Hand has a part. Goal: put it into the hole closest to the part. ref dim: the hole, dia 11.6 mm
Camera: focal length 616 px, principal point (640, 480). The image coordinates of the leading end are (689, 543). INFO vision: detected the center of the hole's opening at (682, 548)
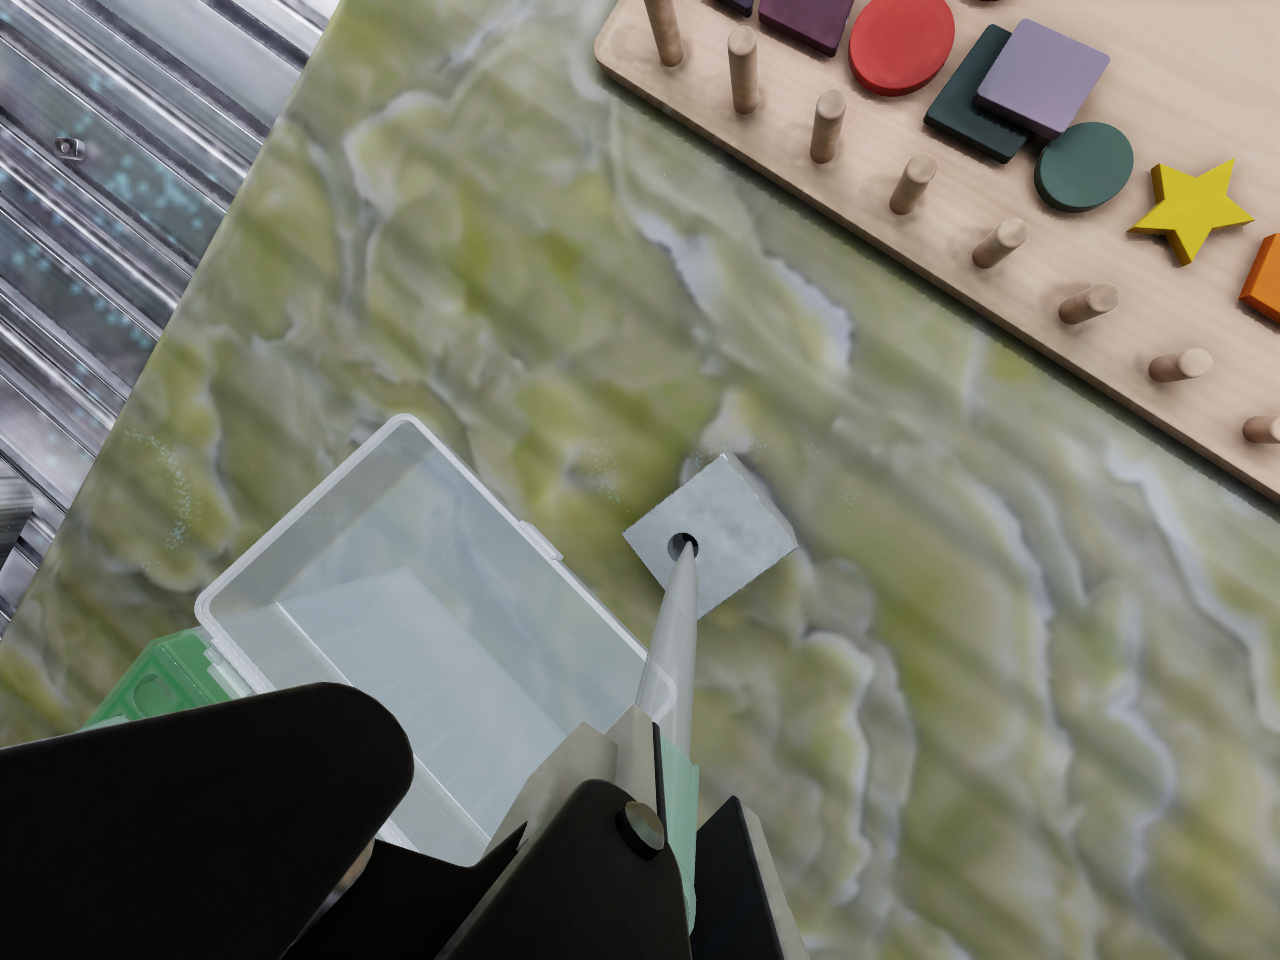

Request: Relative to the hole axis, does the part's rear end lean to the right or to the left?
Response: Right

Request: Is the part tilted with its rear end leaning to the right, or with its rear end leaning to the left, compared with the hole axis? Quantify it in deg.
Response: 5 degrees right

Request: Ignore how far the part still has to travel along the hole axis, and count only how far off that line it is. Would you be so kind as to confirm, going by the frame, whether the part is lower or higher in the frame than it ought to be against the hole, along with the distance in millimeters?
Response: Higher, 2.6 mm

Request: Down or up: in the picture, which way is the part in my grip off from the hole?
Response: up

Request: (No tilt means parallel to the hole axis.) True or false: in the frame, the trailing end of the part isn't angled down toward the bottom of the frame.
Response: False

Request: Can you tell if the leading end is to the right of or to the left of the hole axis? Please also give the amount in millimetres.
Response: 3.0 mm right

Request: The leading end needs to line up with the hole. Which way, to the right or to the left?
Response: Left

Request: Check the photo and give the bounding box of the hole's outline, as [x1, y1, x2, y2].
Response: [667, 532, 698, 563]

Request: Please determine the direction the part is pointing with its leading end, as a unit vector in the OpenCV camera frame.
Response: [0.12, -0.19, 0.97]

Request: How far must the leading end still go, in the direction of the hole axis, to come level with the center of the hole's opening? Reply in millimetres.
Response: Unclear from nearly end-on: probably 0 to 19 mm. A look from the side would settle it.

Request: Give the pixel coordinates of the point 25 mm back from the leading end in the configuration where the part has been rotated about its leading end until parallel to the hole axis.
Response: (679, 556)

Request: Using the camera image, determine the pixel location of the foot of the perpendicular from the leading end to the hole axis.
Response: (680, 550)

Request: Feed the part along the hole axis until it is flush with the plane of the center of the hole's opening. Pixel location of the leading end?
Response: (691, 541)
